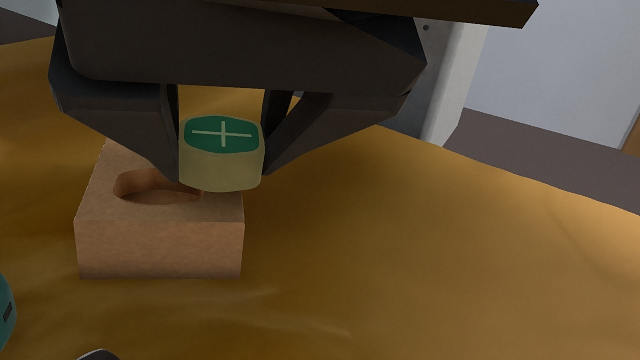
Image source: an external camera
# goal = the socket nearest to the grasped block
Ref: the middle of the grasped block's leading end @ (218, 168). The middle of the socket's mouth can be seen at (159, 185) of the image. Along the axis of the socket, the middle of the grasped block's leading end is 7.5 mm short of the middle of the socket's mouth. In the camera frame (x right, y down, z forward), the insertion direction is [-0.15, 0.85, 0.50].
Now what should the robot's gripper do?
Swing the grasped block's upper end 12° away from the viewer, pivoting on its bottom. Shift the grasped block 20.5 mm to the left. Then guide it straight in.
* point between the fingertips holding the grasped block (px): (219, 164)
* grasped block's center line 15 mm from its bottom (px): (221, 136)
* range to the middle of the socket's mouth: 18.8 cm
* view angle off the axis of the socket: 58°
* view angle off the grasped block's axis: 48°
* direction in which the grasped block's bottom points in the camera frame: [-0.20, 0.73, 0.65]
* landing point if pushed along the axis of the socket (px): (217, 186)
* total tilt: 12°
